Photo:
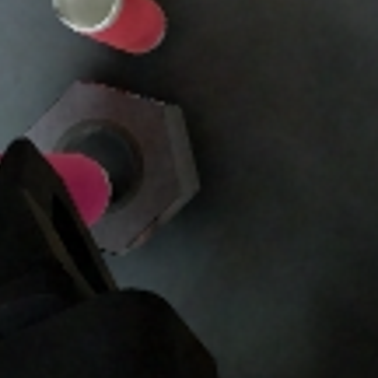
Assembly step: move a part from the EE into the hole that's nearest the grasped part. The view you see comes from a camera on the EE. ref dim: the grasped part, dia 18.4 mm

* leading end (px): (77, 190)
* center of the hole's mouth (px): (96, 167)
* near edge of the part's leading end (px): (111, 187)
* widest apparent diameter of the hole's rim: 79 px
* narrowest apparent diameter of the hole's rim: 75 px
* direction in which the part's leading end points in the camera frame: [0.42, -0.07, 0.90]

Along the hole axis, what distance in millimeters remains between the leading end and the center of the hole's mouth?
Hard to tell from this far: probably 21 to 48 mm. A closer look would settle it.
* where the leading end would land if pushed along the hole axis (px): (104, 186)
